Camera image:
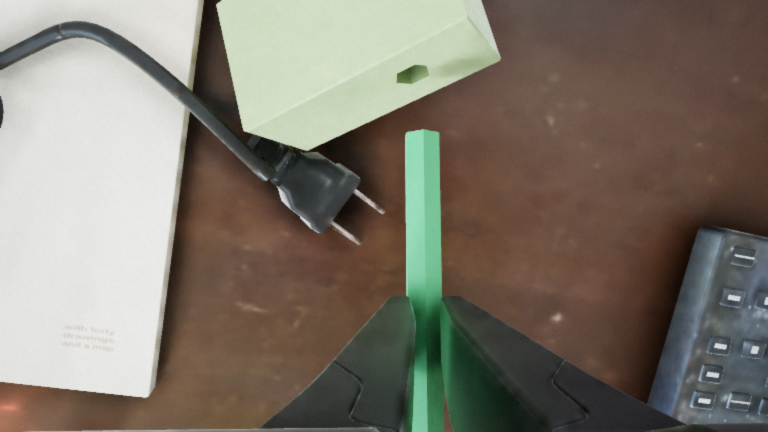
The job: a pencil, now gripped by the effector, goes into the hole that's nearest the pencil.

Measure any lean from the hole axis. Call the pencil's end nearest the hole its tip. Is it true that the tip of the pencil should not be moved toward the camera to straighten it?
Yes
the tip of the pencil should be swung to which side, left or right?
left
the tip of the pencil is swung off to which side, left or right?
right
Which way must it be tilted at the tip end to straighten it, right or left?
left
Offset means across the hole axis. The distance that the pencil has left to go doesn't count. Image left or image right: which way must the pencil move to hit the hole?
Image right
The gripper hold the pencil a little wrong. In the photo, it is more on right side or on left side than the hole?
Left side
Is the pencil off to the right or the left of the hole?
It's off to the left.
